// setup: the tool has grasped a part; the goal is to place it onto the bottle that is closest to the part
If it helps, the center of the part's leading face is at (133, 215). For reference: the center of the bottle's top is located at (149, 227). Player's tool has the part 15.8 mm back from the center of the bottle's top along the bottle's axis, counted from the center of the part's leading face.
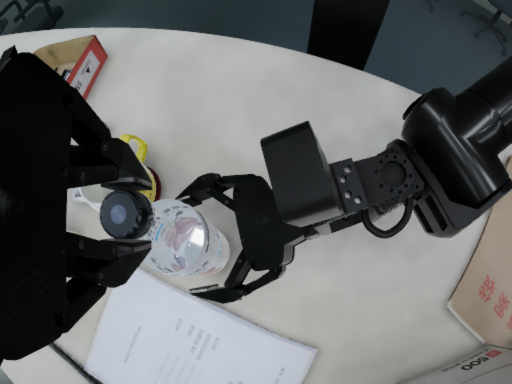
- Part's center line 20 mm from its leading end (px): (118, 214)
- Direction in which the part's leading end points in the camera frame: [0.02, 0.11, 0.99]
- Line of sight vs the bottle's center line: 27 deg
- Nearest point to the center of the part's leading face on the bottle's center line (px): (139, 223)
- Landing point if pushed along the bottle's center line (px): (143, 219)
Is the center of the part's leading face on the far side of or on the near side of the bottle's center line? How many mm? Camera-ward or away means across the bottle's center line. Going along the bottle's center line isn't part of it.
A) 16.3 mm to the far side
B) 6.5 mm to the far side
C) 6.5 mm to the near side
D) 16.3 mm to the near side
B
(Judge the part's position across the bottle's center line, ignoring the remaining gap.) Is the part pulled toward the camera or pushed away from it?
pushed
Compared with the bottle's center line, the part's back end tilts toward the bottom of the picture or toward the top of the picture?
Down
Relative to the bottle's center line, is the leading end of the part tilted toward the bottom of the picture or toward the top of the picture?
Up
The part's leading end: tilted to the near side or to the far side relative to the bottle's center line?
Far side
